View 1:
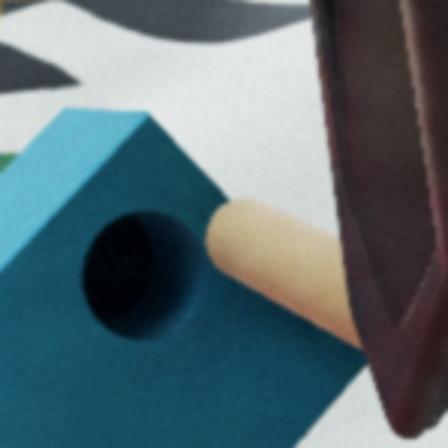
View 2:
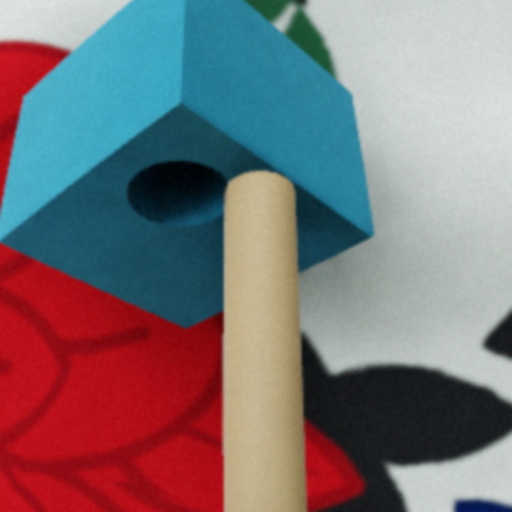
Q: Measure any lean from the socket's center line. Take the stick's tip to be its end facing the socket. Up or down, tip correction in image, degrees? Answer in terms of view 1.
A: Down 6.4°
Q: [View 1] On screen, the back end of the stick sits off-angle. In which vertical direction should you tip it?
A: Up
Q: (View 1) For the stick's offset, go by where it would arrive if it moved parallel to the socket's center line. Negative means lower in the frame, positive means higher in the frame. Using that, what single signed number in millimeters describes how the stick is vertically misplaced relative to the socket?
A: +6 mm
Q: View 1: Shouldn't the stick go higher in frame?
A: No
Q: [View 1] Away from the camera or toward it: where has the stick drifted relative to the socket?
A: Away from it
